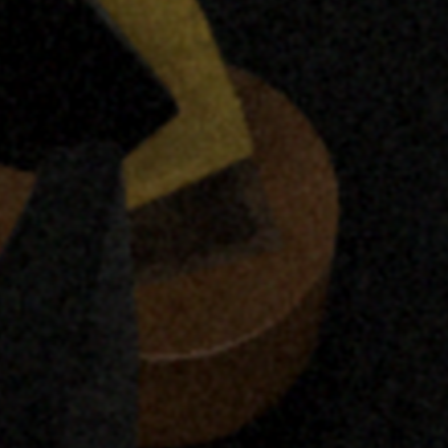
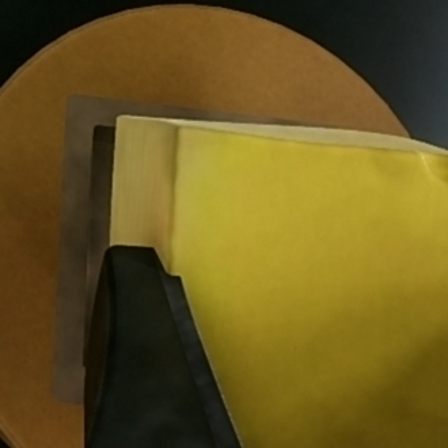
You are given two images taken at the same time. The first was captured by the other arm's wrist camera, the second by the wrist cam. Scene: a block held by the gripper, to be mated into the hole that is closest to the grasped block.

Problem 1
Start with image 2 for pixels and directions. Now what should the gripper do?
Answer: Swing the block's tail end 12° toward the top of the picture and 7° further from the camera, pivoting on its leading end. Move the block 2.2 mm further from the camera. Then guide it straight in.
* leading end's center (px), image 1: (156,130)
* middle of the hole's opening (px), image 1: (157,188)
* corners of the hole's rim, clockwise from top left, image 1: (57,144), (210,107), (264,234), (97,279)
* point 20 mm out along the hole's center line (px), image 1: (158,131)
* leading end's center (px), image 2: (232,247)
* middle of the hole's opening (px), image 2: (204,255)
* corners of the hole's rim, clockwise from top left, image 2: (91,125), (316,146), (321,392), (82,374)
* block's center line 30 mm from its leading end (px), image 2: (312,299)
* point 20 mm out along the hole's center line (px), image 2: (255,249)
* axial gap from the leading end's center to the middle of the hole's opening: 17.5 mm
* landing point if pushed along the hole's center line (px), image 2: (190,253)
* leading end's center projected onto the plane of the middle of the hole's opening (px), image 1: (155,180)
